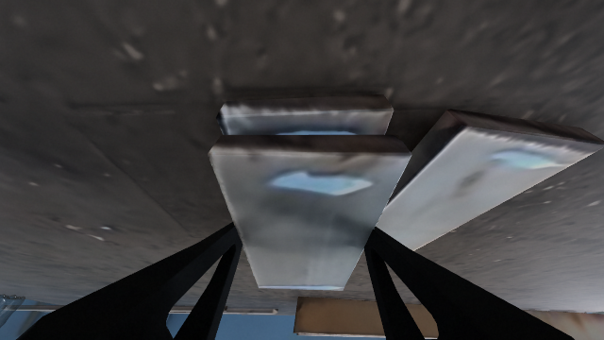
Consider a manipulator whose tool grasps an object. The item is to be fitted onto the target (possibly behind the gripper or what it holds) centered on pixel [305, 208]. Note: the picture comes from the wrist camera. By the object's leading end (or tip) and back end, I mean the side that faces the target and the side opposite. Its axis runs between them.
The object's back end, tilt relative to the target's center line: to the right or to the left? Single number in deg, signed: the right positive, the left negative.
-0.6
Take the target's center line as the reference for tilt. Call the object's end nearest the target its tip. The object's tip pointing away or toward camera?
away
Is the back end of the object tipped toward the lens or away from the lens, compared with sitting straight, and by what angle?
Toward the lens, 6.7°
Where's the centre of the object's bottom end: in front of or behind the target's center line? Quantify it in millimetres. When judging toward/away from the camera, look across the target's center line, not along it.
behind, 3.9 mm
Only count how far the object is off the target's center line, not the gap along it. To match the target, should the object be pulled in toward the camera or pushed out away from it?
Pulled in
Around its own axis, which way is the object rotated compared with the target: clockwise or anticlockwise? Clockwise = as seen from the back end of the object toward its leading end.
clockwise
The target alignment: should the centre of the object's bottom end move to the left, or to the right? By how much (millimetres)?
right, 1.8 mm
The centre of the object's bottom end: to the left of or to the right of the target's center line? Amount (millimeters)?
left, 1.8 mm
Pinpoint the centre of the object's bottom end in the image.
(302, 229)
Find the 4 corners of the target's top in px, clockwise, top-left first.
(208, 114), (396, 109), (345, 247), (270, 246)
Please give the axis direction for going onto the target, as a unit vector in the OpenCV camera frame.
[0.02, -0.74, 0.68]
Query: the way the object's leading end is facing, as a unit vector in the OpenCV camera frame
[0.03, -0.65, 0.76]
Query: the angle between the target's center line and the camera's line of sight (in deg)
59.4°
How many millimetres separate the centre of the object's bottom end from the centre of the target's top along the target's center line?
14.8 mm
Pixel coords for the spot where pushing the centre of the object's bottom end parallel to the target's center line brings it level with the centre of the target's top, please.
(302, 211)
